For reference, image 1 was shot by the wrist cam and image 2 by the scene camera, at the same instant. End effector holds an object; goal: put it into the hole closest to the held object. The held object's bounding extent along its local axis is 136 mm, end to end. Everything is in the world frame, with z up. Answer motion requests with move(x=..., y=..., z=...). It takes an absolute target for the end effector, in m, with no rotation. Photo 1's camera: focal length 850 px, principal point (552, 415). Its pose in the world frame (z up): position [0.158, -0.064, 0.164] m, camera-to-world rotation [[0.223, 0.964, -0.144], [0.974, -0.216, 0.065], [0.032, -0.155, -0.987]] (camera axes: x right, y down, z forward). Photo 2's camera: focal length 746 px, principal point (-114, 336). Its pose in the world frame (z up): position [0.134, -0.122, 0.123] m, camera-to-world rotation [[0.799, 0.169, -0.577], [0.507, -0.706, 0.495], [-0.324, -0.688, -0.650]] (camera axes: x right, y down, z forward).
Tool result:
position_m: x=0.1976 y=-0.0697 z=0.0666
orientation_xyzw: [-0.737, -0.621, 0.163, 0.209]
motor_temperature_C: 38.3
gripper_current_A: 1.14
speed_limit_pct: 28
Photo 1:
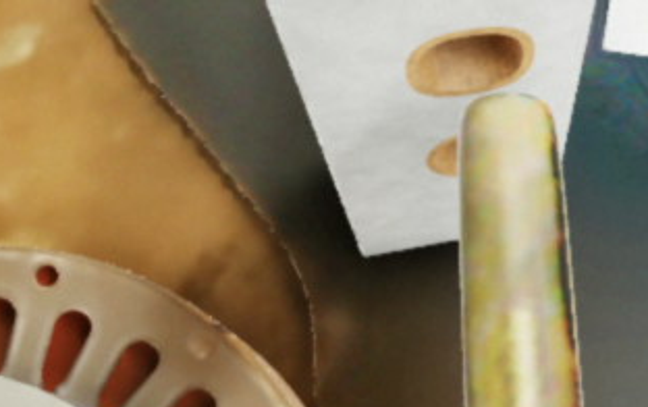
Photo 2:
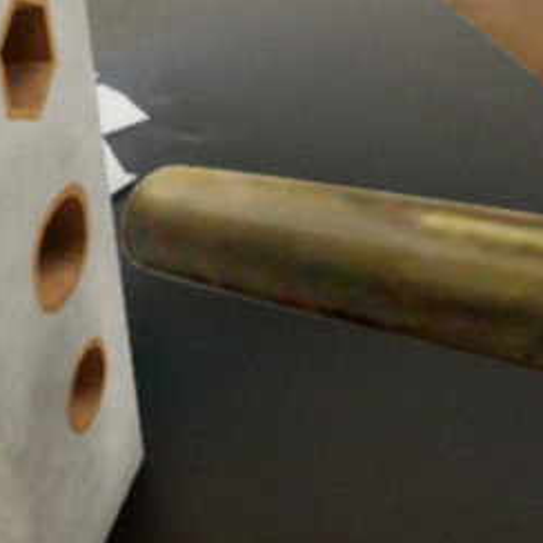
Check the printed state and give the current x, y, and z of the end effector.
x=0.1976 y=-0.0697 z=0.0666
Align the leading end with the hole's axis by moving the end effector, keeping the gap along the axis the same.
move(x=0.1976, y=-0.0725, z=0.0624)
